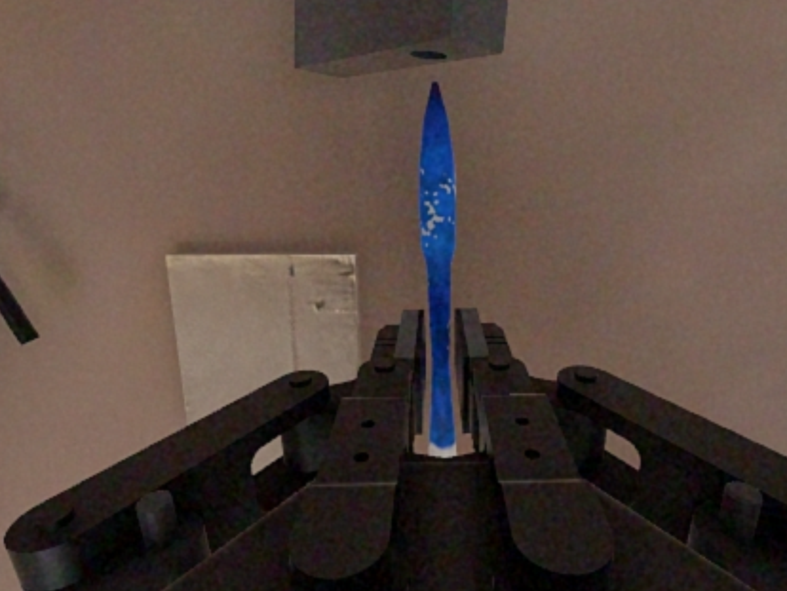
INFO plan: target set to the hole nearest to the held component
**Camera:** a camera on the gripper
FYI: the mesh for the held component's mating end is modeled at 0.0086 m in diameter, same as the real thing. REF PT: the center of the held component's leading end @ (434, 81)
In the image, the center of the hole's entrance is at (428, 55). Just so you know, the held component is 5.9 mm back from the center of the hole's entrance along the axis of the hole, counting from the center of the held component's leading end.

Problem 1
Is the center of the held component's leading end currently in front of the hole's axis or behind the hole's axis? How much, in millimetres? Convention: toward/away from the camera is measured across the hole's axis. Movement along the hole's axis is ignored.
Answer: Unclear from this view: probably between 2 mm behind and 12 mm behind. I'd look again from closer, or from another side.
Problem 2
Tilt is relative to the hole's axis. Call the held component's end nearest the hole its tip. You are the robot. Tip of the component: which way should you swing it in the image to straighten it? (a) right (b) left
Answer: a
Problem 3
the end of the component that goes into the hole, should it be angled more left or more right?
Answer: right
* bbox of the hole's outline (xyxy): [409, 50, 446, 59]
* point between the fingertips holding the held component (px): (440, 346)
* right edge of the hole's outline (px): (447, 56)
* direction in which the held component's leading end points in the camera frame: [-0.02, -0.97, -0.25]
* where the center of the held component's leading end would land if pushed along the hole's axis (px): (436, 58)
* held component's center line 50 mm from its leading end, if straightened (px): (422, 258)
